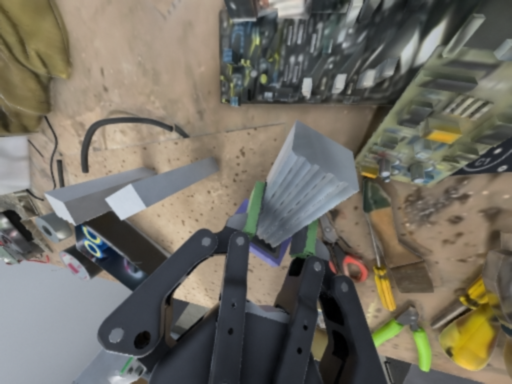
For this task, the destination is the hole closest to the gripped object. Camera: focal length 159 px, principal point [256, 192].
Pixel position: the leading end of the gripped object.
[262, 226]
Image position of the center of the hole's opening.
[263, 231]
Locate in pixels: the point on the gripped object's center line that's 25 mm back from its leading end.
[269, 217]
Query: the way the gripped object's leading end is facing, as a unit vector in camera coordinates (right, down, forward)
[-0.25, 0.51, 0.82]
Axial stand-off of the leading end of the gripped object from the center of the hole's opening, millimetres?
Can't tell exactly from this far: about 0 to 15 mm. A closer look would settle it.
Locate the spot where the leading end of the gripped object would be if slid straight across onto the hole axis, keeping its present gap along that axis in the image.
[265, 229]
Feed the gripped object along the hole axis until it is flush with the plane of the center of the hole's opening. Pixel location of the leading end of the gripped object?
[260, 227]
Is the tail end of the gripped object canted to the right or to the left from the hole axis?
right
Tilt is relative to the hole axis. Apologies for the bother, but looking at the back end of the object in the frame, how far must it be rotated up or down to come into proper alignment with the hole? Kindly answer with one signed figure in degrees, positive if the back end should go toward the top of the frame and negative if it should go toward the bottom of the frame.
-4.8°
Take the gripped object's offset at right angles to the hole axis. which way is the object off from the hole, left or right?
left
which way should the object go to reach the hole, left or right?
right
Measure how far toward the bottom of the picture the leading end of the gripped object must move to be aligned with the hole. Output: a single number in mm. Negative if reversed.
3.6
